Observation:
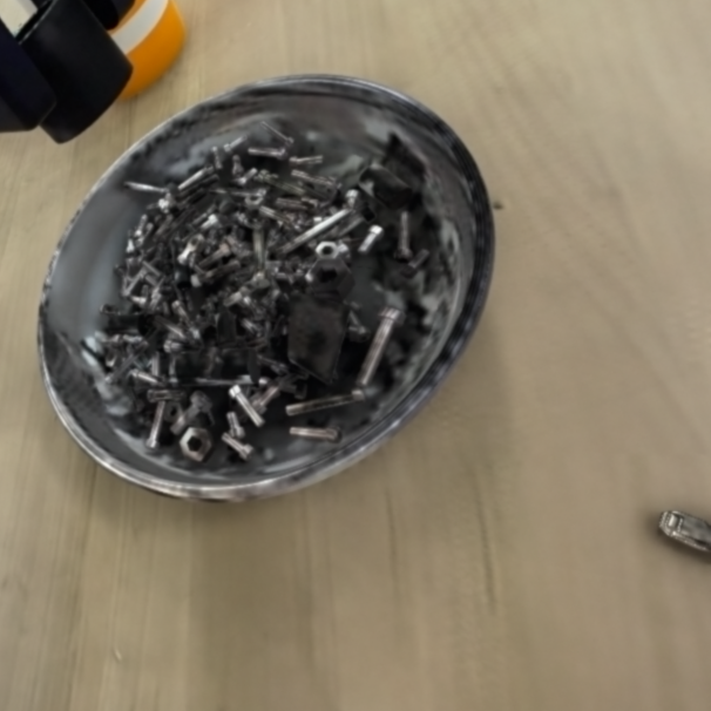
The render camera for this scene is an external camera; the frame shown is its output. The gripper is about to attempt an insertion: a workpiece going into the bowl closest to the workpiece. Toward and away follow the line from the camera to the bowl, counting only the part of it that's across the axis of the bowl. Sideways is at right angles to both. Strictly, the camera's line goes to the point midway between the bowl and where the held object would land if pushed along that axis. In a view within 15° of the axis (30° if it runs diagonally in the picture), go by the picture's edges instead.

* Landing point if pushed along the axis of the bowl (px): [234, 279]
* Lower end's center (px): [92, 103]
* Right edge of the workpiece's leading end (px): [132, 62]
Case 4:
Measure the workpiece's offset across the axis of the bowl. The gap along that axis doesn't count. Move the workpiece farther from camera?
Yes
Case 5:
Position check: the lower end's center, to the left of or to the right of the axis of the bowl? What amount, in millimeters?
1.3 mm right
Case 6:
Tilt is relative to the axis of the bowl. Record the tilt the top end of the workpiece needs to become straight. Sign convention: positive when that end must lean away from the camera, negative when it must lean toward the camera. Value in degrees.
-15°
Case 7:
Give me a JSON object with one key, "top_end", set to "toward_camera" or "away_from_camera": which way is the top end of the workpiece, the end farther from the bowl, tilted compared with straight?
{"top_end": "away_from_camera"}
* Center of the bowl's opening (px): [209, 255]
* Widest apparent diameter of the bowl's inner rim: 467 px
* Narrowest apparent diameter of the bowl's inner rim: 364 px
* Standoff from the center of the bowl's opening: 73.6 mm
